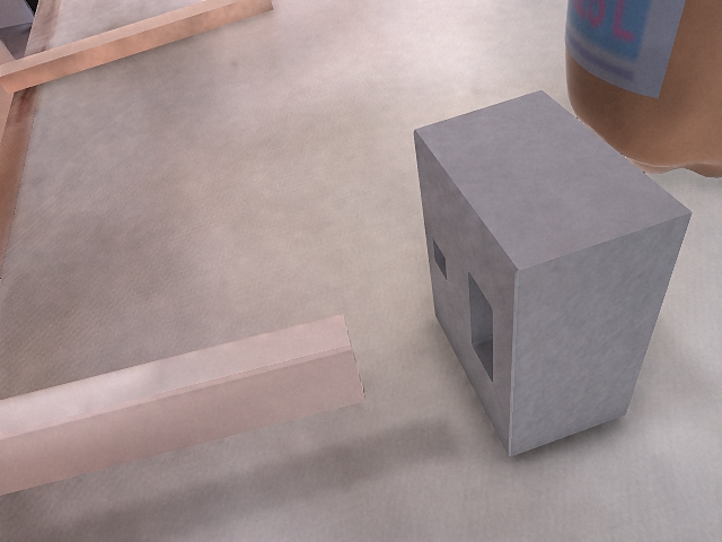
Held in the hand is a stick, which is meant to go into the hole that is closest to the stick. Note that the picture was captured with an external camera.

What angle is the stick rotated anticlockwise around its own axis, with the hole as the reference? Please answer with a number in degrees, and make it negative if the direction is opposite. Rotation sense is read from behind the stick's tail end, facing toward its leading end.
-7

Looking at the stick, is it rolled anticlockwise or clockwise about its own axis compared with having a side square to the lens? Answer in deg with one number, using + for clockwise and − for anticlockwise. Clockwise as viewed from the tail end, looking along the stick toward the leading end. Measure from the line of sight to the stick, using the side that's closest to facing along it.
-30

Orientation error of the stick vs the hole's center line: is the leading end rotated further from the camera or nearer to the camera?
Nearer

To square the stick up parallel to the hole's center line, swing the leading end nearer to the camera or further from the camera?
Further

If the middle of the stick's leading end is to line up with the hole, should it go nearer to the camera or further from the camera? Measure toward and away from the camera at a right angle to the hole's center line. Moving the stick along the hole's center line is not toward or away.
Further

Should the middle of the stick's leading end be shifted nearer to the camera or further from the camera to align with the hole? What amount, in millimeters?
3.7 mm further

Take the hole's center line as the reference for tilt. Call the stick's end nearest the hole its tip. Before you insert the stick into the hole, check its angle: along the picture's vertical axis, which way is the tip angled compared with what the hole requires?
Down

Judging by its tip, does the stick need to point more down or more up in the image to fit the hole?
up
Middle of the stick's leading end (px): (355, 359)
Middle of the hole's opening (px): (481, 329)
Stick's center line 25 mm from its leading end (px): (254, 385)
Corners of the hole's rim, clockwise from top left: (468, 269), (492, 308), (493, 383), (471, 345)
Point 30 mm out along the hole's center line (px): (368, 367)
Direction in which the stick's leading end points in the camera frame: [0.97, -0.24, 0.03]
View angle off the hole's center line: 76°

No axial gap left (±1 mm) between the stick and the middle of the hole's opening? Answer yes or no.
No
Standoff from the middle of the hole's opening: 32.5 mm
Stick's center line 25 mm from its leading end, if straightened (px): (255, 393)
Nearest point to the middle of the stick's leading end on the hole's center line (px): (358, 371)
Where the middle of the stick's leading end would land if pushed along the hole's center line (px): (480, 316)
